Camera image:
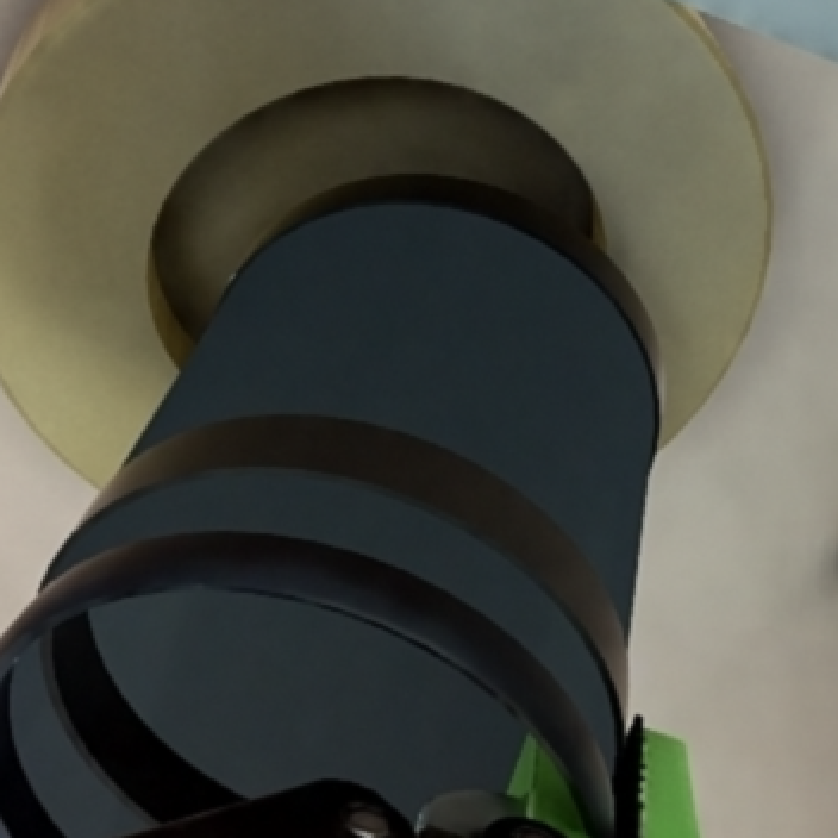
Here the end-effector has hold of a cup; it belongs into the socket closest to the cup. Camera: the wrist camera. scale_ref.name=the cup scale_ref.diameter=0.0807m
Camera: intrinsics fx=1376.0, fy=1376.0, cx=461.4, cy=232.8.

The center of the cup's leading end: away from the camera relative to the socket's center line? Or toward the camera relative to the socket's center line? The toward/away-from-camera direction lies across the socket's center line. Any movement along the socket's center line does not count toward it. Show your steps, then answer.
Leading end at (438, 373), socket at (381, 282)
Gap along the axis ≈ 12.6 mm
Pushed straight in, it lands at (431, 330)
Its miss has a component of 54.5 px away from the camera
Scale that way ≈ 4.37 px/mm
Offset = 54.5 / 4.37 = 12.5 mm
Answer: Away
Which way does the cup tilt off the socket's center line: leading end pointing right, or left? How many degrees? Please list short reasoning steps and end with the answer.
Leading end at (438, 373)
50 mm back along its center line: (372, 561)
If it were straight, that would be at (472, 583)
The difference has a component of 95.7 px left
At about 6.74 px/mm, that's 95.7 / 6.74 = 14.2 mm
Its rear end leans asin(14.2 / 50) = 16° that way, so its leading end points right
Answer: 16° right
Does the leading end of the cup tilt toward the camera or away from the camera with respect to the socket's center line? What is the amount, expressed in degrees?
6° away
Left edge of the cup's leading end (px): (225, 369)
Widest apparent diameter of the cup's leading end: 451 px
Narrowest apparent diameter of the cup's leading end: 366 px
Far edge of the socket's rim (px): (406, 452)
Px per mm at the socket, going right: 5.5
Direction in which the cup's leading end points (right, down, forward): [0.18, -0.47, 0.86]
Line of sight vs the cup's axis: 36°
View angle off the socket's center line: 35°
